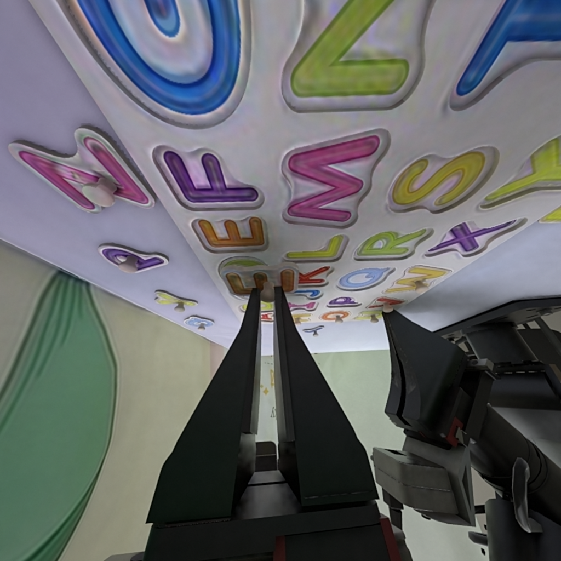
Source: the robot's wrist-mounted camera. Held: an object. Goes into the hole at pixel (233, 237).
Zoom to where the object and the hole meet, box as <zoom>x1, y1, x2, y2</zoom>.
<zoom>160, 150, 360, 350</zoom>
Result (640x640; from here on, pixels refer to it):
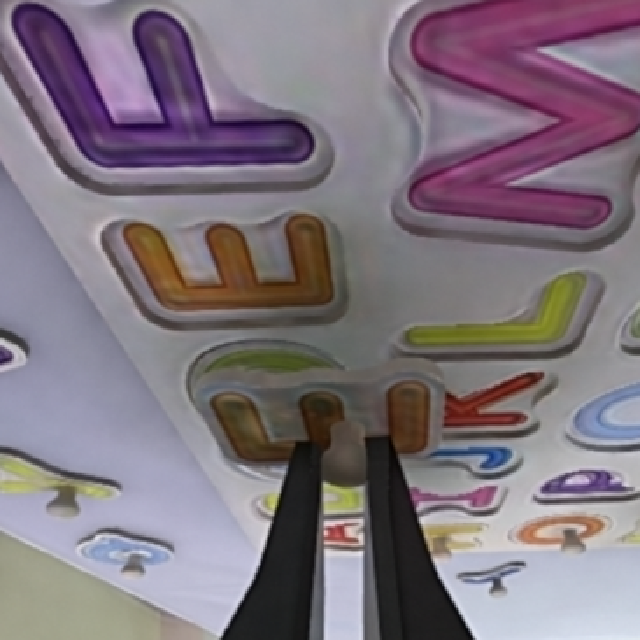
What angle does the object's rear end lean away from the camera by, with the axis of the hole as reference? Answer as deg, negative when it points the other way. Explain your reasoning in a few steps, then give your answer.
If it were straight, the object would be seen about 59° from end-on
It's seen about 56° from end-on
Its rear end leans 59 - 56 = 3° closer to the camera, so its leading end points farther from the camera
Final answer: -3
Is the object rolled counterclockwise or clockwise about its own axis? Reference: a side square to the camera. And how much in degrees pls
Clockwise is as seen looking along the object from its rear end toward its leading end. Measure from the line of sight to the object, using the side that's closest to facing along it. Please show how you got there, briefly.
Across its leading end, its midline runs from (211, 418) to (442, 405)
Square to the camera, that would run from (207, 408) to (440, 415)
So it's rolled about 8° counterclockwise
Final answer: counterclockwise, 8°
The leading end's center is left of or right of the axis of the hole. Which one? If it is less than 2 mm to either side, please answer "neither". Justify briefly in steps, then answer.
Leading end at (326, 411), hole at (234, 279)
Gap along the axis ≈ 27.2 mm
Pushed straight in, it lands at (329, 305)
Its miss has a component of 96.4 px right
Scale that way ≈ 4.82 px/mm
Offset = 96.4 / 4.82 = 20.0 mm
Final answer: right
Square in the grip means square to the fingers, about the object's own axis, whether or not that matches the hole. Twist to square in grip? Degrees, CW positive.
+7°
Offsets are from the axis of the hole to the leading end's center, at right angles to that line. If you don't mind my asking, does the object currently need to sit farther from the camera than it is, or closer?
closer
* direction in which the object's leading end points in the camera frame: [-0.04, -0.83, 0.55]
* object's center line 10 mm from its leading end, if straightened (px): (325, 458)
